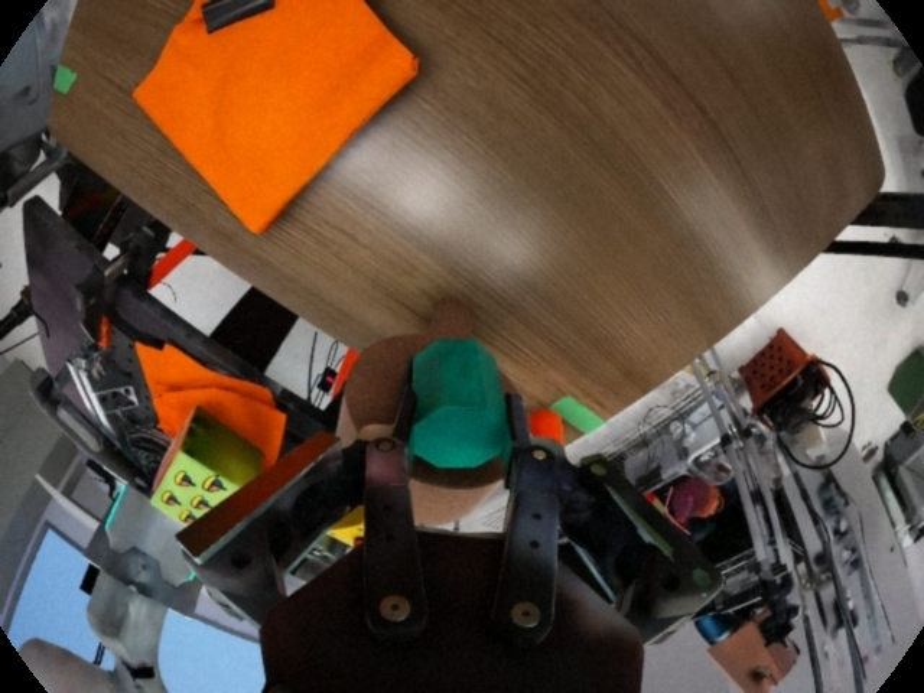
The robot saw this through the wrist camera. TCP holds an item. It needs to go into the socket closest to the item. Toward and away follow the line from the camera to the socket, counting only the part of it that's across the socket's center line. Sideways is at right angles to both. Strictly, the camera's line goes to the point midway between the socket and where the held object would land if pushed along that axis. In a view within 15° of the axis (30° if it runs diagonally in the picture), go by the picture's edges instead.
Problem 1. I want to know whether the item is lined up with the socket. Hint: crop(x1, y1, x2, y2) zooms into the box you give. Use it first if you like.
crop(290, 320, 620, 650)
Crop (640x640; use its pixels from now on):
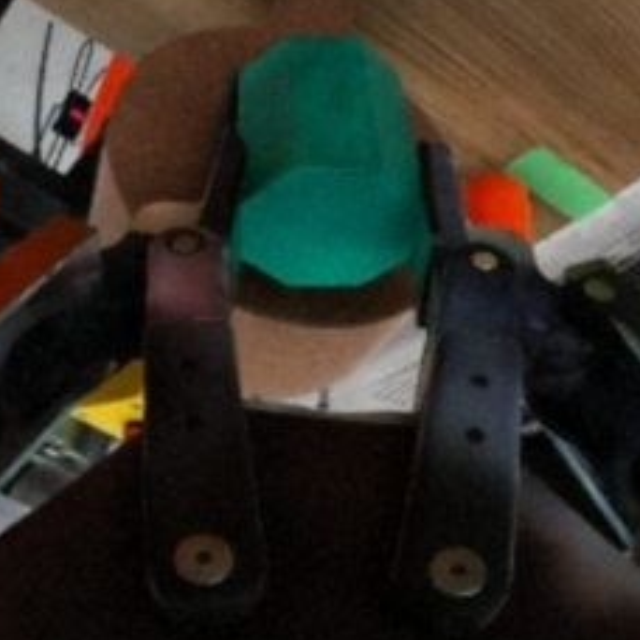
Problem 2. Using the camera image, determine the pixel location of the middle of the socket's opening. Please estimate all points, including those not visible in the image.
(298, 154)
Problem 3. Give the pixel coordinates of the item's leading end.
(317, 214)
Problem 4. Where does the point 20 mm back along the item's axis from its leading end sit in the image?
(325, 156)
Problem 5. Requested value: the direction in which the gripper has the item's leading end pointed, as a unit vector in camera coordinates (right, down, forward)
[-0.10, 0.79, 0.60]
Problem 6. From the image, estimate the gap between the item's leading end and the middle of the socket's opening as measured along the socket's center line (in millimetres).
4.1
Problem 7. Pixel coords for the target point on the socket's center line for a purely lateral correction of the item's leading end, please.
(303, 144)
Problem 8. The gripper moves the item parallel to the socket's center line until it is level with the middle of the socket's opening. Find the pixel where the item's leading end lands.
(312, 224)
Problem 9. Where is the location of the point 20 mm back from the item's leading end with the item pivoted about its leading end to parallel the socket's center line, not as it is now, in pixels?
(349, 163)
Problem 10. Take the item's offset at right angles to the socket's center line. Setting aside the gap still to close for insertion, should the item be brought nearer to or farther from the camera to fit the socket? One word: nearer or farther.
farther
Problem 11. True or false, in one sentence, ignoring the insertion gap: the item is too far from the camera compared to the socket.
False, it is not too far from the camera.
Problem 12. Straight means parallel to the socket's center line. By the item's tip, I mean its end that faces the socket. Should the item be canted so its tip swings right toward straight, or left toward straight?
Left
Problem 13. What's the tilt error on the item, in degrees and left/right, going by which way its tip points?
15° right
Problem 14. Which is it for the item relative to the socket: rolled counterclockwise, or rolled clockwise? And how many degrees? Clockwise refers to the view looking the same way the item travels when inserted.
7 deg counterclockwise
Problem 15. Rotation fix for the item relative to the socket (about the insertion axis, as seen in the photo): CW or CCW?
CW
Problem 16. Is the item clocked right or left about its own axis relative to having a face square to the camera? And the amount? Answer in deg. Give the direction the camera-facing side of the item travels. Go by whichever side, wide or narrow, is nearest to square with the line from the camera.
9 deg right
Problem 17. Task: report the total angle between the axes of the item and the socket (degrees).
15
